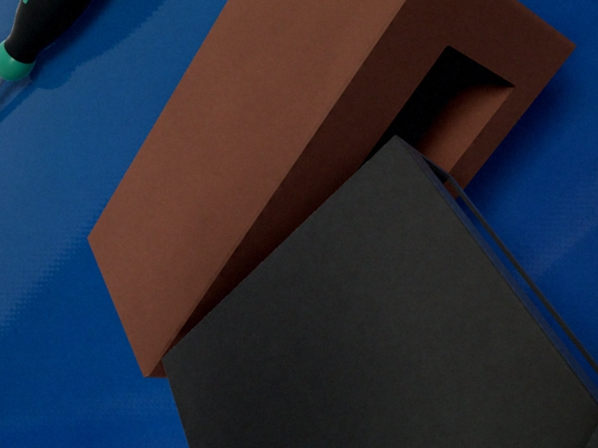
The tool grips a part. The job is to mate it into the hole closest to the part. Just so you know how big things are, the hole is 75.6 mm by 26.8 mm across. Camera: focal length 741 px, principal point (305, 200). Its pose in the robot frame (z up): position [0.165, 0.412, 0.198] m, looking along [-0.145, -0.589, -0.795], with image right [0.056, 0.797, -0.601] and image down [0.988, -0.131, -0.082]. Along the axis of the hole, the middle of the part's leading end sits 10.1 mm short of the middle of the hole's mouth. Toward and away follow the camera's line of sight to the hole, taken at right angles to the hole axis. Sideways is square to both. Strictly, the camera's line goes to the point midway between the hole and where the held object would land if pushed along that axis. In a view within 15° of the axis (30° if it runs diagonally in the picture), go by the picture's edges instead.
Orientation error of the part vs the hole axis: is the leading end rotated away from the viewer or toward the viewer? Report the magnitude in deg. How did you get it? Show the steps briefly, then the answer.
If it were straight, the part would be seen about 53° from end-on
It's seen about 54° from end-on
Its tail end leans 54 - 53 = 1° away from the viewer, so its leading end points toward the viewer
Answer: Toward, 1°

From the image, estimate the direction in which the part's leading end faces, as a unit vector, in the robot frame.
[-0.77, -0.59, -0.23]

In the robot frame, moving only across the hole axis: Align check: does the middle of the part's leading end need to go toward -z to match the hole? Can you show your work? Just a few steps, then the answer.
Move to the right ≈ 22.9 mm, along [-0.56, 0.72, -0.41]
Move away from the viewer ≈ 11.9 mm, along [0.42, -0.18, -0.89]
z: 22.9 × -0.41 + 11.9 × -0.89 = -20.0 mm
Answer: Yes

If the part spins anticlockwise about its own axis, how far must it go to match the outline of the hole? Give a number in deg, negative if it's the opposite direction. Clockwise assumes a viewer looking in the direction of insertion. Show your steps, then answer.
Across its leading end, its midline runs from (196, 367) to (423, 154)
Matched to the hole, that would run from (214, 370) to (408, 145)
So it's rolled about 9° clockwise
Answer: 9

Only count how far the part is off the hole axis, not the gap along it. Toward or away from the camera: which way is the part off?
Toward the camera

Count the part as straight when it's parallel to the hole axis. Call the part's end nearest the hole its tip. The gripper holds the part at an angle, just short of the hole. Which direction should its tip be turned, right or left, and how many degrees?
Left, 6 degrees

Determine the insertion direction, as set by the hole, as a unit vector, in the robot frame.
[-0.71, -0.67, -0.20]

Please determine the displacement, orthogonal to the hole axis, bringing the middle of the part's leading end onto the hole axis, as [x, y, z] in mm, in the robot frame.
[-7.7, 14.3, -20.1]

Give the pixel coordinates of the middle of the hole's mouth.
(382, 201)

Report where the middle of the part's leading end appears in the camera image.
(302, 267)

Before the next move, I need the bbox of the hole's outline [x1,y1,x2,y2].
[254, 44, 515, 323]

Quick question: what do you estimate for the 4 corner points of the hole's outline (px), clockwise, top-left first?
(447, 44), (515, 86), (331, 323), (254, 312)

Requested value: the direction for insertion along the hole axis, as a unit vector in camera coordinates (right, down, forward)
[-0.45, -0.60, 0.66]

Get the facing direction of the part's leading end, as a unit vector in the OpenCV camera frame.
[-0.38, -0.66, 0.65]

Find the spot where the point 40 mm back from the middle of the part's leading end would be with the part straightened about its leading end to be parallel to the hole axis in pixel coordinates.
(404, 417)

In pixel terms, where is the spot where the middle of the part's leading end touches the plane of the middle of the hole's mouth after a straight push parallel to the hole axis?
(282, 237)

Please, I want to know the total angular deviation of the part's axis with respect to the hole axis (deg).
6°
